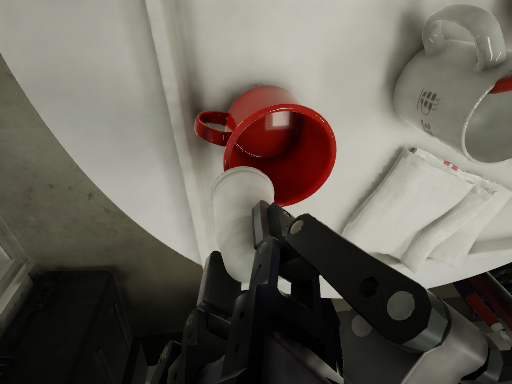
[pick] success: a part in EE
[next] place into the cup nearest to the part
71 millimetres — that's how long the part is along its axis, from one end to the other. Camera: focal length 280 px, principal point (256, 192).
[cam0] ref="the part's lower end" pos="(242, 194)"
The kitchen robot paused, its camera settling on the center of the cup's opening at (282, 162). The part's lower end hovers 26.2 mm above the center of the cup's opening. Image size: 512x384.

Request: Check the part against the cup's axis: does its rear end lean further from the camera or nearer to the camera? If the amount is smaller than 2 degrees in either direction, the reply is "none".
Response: Nearer
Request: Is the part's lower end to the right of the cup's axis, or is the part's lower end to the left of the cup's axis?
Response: Left
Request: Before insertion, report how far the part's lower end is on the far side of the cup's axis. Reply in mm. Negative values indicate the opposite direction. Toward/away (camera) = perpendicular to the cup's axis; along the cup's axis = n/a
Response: +1
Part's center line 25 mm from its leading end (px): (245, 214)
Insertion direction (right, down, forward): [-0.13, -0.57, 0.81]
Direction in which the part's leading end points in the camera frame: [-0.12, -0.52, 0.84]
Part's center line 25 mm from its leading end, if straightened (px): (245, 216)
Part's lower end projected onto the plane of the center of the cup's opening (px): (239, 175)
